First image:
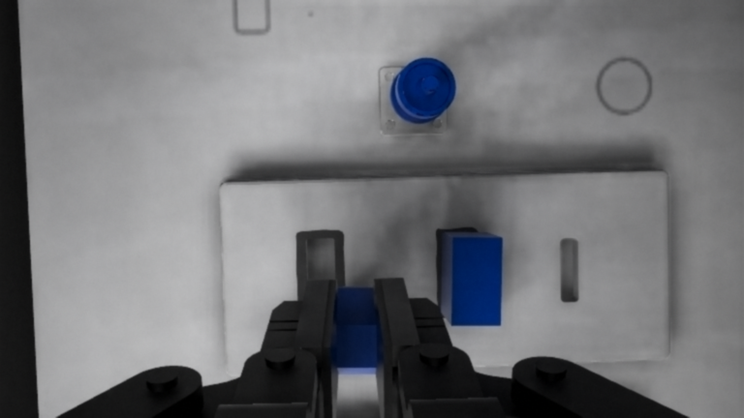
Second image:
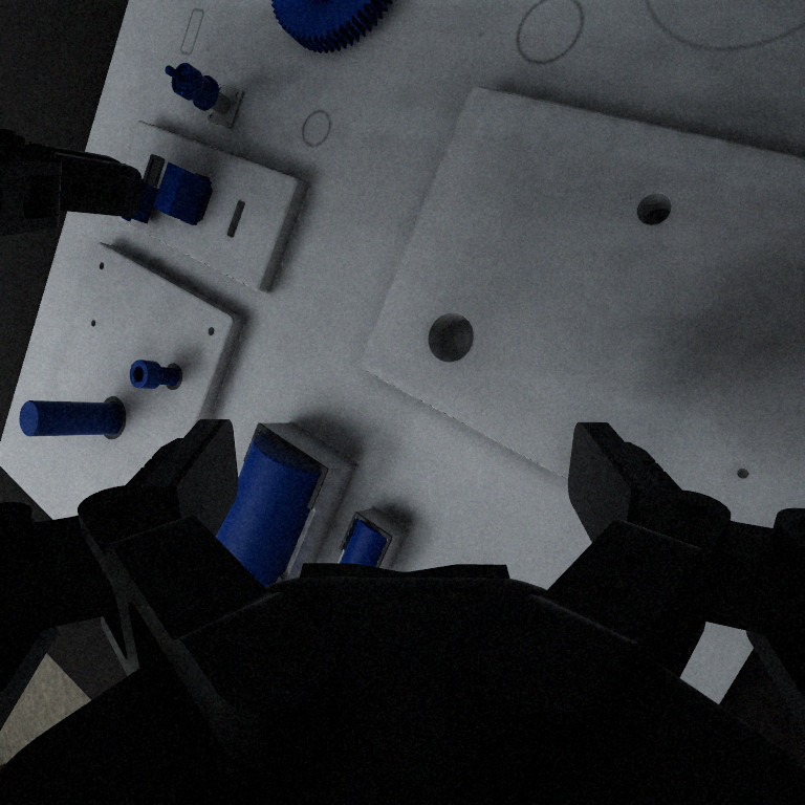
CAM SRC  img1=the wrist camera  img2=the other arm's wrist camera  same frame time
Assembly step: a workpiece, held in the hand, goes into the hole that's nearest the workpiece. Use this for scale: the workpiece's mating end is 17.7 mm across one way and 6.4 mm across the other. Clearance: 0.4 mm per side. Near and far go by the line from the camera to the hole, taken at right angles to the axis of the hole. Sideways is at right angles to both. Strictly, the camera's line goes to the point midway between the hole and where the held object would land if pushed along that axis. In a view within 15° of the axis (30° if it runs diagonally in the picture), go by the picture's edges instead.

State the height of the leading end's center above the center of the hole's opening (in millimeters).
2.5 mm
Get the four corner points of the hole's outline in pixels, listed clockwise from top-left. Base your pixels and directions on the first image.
(305, 238), (334, 237), (336, 313), (307, 314)
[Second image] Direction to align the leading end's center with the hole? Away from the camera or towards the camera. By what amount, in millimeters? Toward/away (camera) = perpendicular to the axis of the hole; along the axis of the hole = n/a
Away, 8.0 mm
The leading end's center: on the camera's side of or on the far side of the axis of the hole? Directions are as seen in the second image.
Camera's side
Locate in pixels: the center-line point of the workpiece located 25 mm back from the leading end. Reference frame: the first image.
(356, 345)
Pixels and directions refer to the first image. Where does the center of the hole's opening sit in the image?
(321, 276)
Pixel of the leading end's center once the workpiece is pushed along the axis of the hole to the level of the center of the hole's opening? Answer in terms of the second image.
(153, 206)
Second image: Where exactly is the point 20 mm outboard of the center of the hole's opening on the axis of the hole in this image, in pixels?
(113, 163)
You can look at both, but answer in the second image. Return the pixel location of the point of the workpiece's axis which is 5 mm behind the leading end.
(140, 201)
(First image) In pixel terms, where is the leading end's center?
(355, 321)
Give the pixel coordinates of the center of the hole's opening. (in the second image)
(150, 179)
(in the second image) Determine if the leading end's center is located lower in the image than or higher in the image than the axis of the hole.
Lower
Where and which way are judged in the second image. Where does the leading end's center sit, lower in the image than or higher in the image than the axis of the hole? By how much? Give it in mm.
Lower, 11.6 mm
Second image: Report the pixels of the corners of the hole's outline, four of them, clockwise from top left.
(152, 158), (161, 162), (149, 200), (140, 196)
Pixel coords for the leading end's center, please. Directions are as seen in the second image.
(149, 204)
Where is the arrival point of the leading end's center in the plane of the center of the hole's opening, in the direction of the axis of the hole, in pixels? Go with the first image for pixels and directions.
(355, 319)
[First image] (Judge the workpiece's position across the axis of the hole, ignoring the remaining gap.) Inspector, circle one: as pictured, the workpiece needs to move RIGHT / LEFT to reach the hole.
Left
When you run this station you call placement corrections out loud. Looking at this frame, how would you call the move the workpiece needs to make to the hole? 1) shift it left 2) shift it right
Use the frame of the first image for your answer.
1
